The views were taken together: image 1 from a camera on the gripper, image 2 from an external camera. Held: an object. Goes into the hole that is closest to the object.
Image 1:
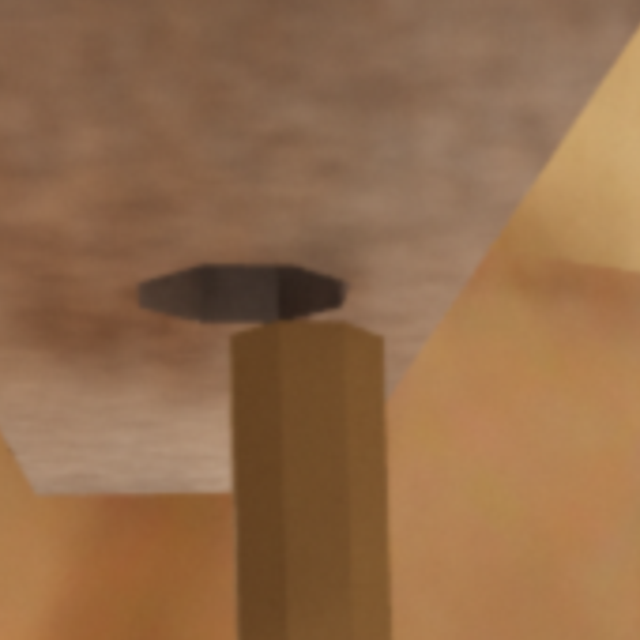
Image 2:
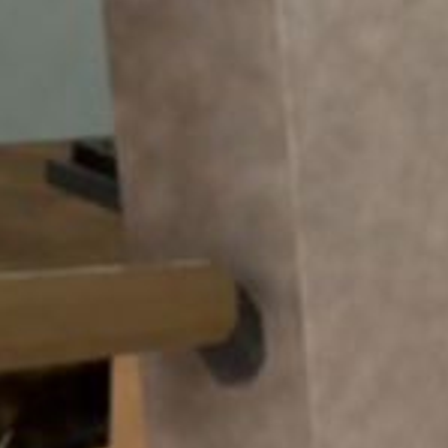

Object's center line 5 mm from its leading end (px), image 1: [307, 434]
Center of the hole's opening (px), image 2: [228, 333]
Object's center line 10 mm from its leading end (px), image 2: [126, 310]
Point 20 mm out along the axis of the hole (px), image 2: [58, 368]
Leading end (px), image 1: [304, 345]
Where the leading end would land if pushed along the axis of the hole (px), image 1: [302, 274]
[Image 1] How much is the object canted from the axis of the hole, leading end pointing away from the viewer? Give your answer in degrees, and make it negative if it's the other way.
3.9
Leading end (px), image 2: [212, 301]
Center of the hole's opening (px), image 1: [243, 295]
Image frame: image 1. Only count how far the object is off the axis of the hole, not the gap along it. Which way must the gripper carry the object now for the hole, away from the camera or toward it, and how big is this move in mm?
Away from the camera, 4 mm.
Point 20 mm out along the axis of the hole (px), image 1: [256, 638]
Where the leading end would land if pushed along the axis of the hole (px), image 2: [242, 296]
